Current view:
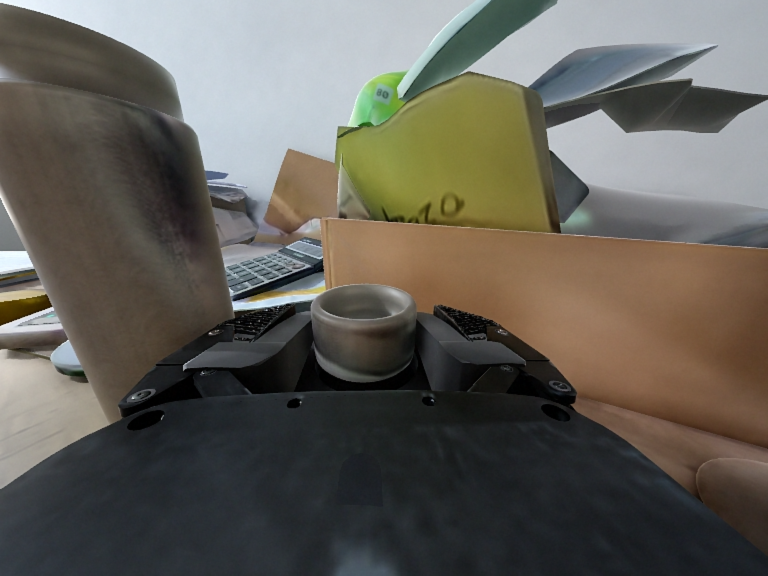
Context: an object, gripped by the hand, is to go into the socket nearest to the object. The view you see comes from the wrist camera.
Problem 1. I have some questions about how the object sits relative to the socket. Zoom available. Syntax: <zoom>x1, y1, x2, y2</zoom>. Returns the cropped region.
<zoom>270, 260, 470, 460</zoom>
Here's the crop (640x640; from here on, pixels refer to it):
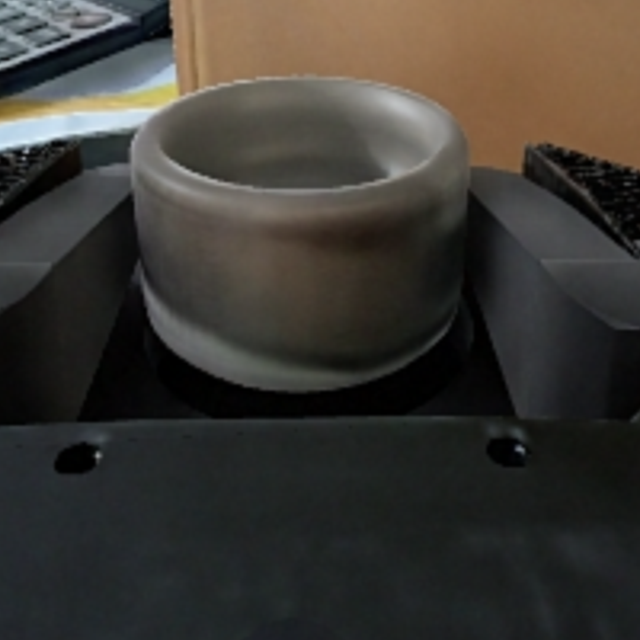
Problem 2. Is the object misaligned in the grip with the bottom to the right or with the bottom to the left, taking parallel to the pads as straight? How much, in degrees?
1° right
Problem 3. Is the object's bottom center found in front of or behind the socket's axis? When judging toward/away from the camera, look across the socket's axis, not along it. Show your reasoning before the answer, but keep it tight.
Bottom at (305,291), socket at (311,313)
Gap along the axis ≈ 1.5 mm
Pushed straight in, it lands at (305,298)
Its miss has a component of 14.7 px away from the viewer
Scale that way ≈ 2.99 px/mm
Offset = 14.7 / 2.99 = 4.9 mm
Answer: behind
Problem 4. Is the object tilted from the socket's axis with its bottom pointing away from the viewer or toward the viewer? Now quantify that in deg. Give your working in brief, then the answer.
Bottom at (305,291)
30 mm back along its center line: (304,155)
If it were straight, that would be at (304,155)
The difference has a component of 0.5 px toward the viewer
At about 2.15 px/mm, that's 0.5 / 2.15 = 0.2 mm
Its top leans asin(0.2 / 30) = 0° that way
Answer: 0°
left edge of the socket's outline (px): (146,318)
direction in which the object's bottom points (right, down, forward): [-0.02, 0.94, 0.33]
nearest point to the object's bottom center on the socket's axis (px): (310,306)
